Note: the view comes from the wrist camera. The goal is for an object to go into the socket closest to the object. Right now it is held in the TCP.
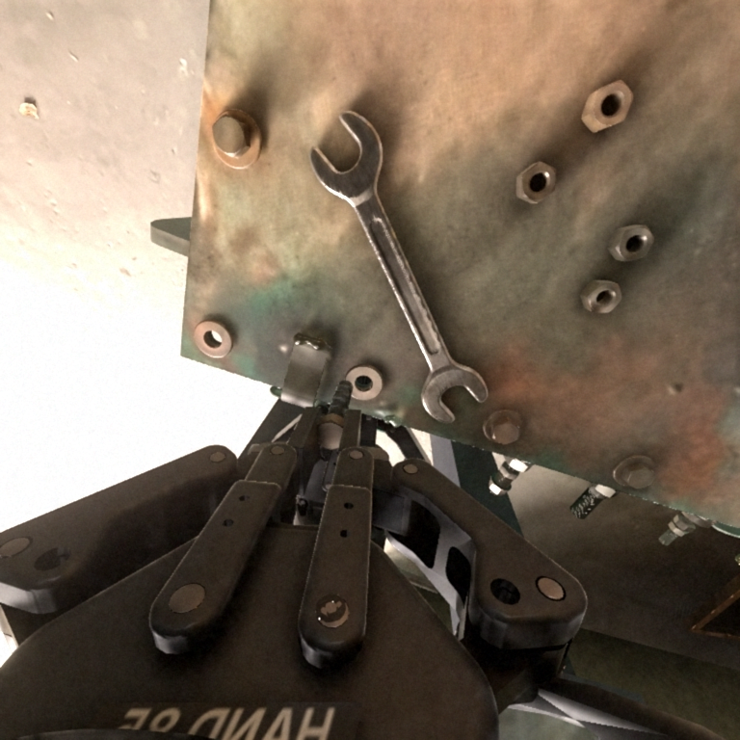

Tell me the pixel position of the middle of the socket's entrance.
(363, 383)
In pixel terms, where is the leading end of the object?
(345, 386)
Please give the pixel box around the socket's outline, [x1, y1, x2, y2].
[354, 375, 372, 391]
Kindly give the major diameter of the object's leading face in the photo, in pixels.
16
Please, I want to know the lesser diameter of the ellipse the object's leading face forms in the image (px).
14
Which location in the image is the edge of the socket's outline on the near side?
(366, 375)
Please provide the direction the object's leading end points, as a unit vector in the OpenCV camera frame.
[0.08, -0.43, 0.90]
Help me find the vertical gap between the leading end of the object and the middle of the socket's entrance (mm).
13.2
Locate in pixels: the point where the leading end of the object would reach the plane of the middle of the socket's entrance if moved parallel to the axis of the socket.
(348, 376)
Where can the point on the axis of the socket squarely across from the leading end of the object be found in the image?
(361, 394)
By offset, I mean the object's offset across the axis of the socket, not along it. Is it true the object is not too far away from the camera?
Yes
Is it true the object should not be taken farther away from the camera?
No
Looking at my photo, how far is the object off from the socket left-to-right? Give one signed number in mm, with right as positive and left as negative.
-9.8 mm
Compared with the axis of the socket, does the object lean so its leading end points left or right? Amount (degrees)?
1° left
